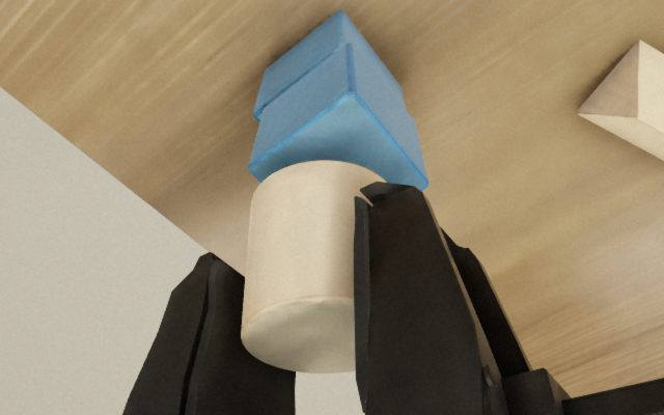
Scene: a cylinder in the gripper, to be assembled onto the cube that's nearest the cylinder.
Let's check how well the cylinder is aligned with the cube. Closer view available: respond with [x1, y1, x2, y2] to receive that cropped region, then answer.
[160, 20, 510, 370]
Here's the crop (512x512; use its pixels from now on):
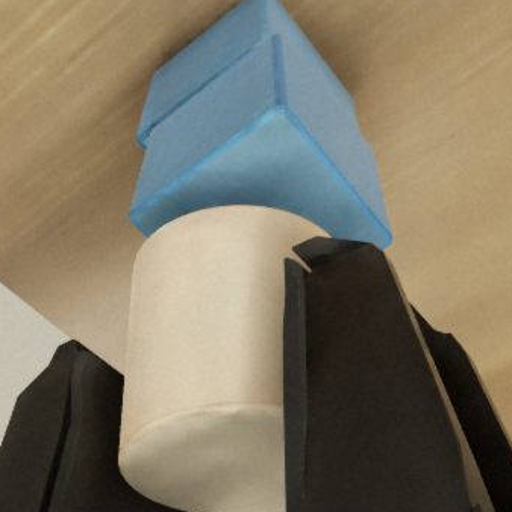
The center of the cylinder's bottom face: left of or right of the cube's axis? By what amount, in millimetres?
Left, 3.0 mm
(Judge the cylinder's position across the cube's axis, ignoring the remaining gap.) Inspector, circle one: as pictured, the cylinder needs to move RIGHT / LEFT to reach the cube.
Right
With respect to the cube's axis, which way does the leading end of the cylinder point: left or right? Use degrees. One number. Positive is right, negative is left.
-3
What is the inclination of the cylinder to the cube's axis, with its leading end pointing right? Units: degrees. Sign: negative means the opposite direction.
-3
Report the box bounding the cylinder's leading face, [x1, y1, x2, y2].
[133, 203, 345, 334]
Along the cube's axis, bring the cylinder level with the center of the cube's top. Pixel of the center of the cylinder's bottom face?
[241, 243]
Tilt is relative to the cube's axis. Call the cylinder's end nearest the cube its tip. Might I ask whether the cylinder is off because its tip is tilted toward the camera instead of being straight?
Yes
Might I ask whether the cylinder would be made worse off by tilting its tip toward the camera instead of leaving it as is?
Yes
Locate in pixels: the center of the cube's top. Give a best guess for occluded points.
[261, 230]
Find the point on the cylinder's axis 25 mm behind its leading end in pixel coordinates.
[243, 438]
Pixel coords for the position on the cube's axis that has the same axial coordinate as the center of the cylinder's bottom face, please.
[261, 261]
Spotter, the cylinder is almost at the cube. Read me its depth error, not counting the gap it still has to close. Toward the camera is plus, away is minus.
-2.4 mm
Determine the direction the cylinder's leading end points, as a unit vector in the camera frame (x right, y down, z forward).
[-0.03, -0.78, 0.63]
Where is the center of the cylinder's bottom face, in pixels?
[239, 275]
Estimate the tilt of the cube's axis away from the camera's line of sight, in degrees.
34°
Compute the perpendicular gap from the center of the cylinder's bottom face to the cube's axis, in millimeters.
3.8 mm
